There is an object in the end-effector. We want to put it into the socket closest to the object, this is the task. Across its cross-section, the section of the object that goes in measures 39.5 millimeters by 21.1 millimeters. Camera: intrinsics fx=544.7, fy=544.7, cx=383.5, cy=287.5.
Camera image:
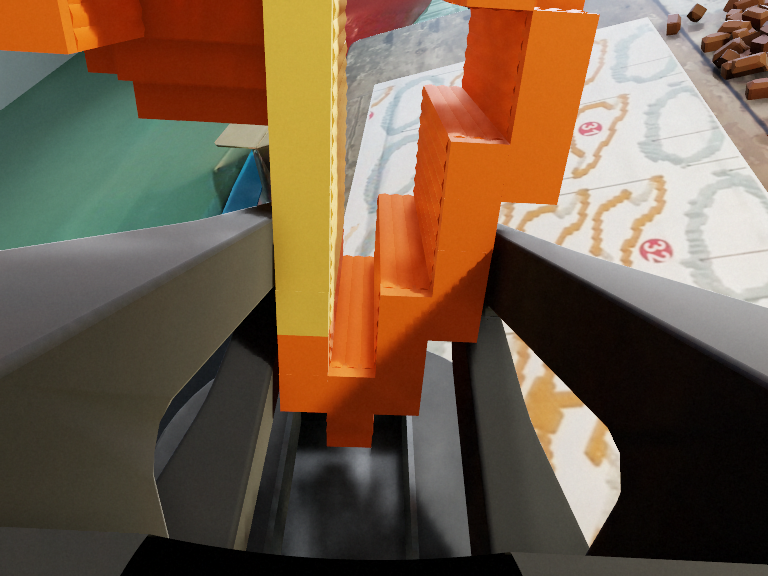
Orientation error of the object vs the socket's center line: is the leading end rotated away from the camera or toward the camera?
Toward

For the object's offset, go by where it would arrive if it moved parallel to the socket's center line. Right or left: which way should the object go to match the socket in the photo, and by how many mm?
Left, 1.0 mm

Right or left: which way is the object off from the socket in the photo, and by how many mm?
Right, 1.0 mm
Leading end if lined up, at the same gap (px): (347, 409)
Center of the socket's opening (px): (346, 465)
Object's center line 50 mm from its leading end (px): (364, 89)

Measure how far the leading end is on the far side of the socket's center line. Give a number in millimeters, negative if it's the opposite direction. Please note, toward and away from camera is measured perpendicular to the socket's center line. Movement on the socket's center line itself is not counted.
9.5

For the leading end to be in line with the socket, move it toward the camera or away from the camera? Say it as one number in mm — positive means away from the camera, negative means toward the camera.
-9.5
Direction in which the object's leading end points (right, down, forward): [-0.06, 0.87, 0.49]

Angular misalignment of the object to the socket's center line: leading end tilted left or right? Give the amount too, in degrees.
Left, 1.1°
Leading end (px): (353, 369)
